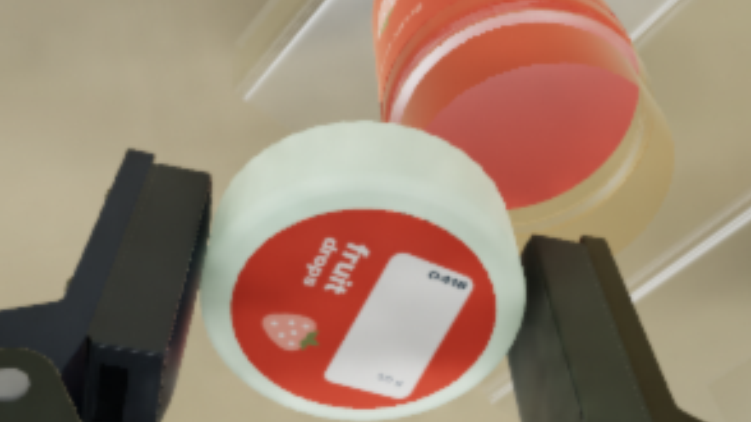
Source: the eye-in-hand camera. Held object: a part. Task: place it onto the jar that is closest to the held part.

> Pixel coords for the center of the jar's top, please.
[536, 185]

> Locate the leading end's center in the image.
[360, 252]

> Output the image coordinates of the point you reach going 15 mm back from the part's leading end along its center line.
[361, 305]

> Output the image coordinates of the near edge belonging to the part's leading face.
[326, 122]

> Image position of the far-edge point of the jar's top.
[546, 285]

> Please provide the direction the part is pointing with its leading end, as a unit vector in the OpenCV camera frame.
[0.03, -0.58, 0.81]

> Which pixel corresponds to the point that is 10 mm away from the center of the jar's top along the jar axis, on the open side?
[548, 218]

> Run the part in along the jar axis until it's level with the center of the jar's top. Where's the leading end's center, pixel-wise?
[359, 242]

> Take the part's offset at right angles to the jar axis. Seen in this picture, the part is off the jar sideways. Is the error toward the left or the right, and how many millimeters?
Toward the left, 33.3 mm

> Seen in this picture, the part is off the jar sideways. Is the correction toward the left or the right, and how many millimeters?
Toward the right, 33.3 mm

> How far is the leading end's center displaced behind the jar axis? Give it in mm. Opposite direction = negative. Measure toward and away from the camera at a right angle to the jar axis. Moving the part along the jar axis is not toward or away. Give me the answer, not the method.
+5.5

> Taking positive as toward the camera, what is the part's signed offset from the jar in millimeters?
-5.5 mm

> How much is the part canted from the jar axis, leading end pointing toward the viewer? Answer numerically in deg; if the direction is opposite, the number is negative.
-1

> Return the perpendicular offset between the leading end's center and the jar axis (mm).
33.8 mm
